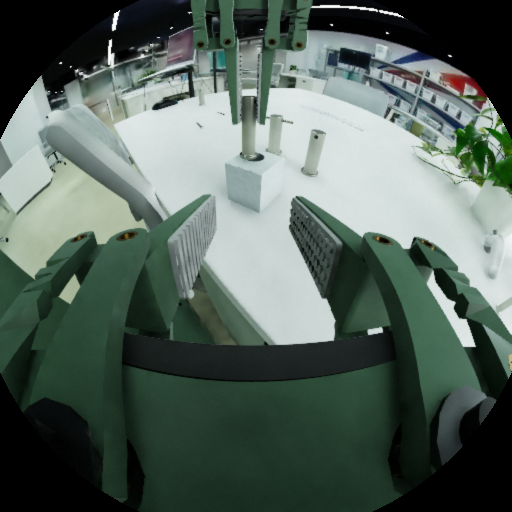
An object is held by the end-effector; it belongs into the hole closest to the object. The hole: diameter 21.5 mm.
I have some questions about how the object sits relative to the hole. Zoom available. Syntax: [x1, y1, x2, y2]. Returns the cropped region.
[210, 70, 310, 170]
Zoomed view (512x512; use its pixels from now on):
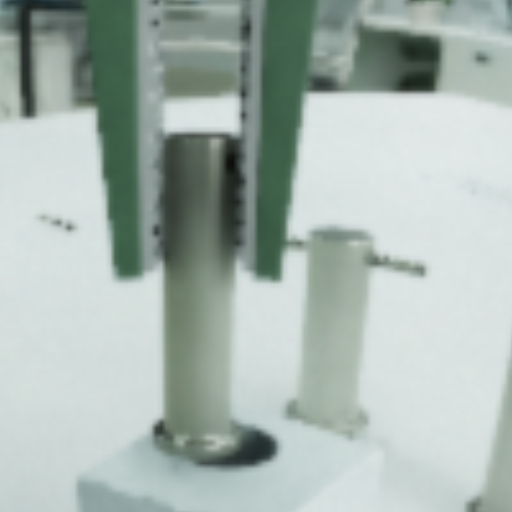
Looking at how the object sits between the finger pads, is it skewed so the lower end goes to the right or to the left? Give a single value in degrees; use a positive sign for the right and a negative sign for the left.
0
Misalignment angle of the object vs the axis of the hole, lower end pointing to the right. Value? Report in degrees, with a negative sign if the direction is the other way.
0
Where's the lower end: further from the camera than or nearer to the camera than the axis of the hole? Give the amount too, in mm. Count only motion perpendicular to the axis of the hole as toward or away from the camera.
Unclear from this view: somewhere between 6.0 mm nearer and 5.0 mm further. I'd look again from closer, or from another side.
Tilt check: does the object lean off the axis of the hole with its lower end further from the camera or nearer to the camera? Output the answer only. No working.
Nearer
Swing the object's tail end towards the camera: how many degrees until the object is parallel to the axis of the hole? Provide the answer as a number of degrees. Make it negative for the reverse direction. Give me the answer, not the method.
+3
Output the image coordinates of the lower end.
(197, 442)
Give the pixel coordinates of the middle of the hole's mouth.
(226, 445)
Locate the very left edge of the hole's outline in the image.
(173, 444)
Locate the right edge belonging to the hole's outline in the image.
(279, 446)
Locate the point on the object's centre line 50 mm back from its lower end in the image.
(199, 206)
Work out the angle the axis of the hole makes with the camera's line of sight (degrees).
63 deg
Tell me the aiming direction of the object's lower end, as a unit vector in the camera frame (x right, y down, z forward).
[-0.02, 0.61, 0.80]
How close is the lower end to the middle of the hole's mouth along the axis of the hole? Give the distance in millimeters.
1.4 mm
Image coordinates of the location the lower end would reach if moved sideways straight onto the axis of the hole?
(226, 439)
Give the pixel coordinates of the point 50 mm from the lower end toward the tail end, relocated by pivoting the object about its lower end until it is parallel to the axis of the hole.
(200, 209)
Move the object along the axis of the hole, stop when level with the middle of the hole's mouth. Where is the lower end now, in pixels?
(197, 448)
